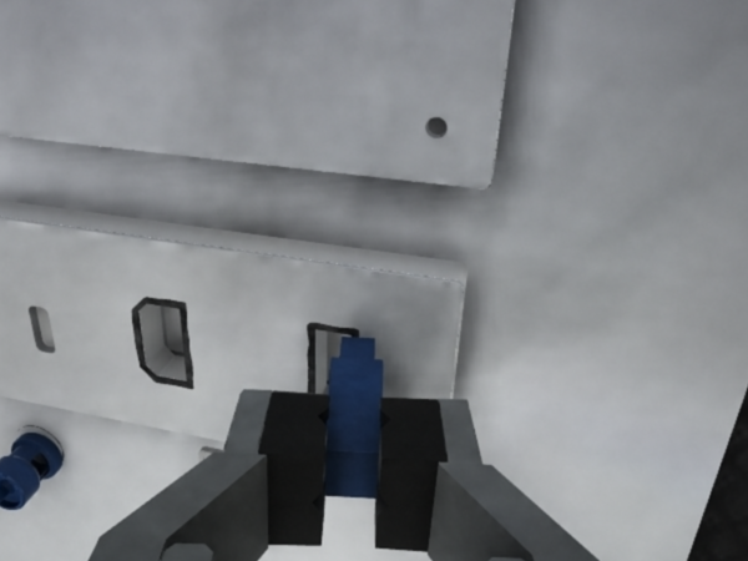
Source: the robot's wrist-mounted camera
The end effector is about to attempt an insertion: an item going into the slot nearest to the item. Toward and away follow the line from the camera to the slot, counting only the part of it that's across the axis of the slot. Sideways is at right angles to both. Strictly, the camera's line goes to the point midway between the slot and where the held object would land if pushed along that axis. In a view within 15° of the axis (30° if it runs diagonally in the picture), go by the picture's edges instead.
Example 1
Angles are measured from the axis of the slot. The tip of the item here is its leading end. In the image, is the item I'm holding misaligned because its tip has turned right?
No

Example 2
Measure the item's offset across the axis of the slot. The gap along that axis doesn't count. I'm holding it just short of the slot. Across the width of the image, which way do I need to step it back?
To the left.

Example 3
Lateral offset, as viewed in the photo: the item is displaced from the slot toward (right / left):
Right

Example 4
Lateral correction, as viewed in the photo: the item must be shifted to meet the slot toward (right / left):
Left

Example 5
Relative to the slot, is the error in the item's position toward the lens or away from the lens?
Toward the lens
